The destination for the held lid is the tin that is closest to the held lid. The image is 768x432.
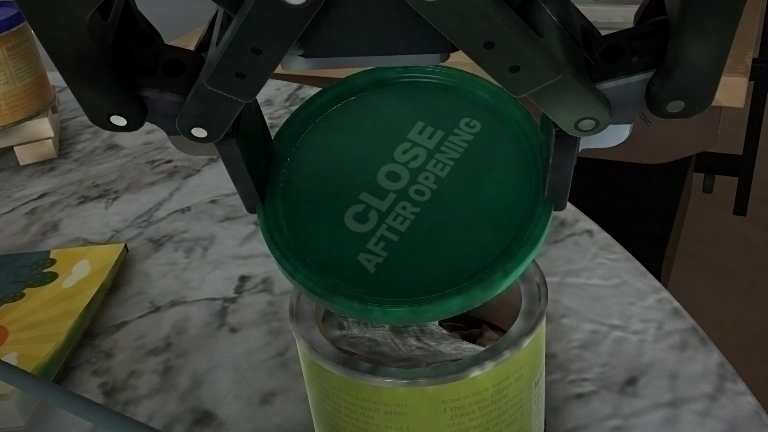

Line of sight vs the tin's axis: 53 degrees
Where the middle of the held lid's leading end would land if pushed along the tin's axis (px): (415, 296)
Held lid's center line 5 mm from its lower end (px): (403, 178)
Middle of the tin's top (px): (416, 288)
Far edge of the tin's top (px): (409, 221)
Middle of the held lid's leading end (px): (404, 188)
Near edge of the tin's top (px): (425, 380)

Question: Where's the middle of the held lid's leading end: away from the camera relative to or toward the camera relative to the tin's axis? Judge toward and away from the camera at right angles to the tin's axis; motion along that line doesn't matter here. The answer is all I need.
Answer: Toward

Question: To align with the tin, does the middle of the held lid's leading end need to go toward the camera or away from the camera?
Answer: Away
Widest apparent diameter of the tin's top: 260 px
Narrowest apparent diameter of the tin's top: 158 px
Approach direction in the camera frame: [0.10, 0.85, 0.51]
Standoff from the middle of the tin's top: 40.2 mm

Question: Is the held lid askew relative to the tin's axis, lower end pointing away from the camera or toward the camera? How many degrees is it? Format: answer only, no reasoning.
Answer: Away, 27 degrees

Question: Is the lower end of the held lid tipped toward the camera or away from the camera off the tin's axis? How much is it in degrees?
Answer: Away, 27 degrees
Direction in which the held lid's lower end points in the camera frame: [0.10, 0.52, 0.85]
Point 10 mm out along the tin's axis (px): (413, 264)
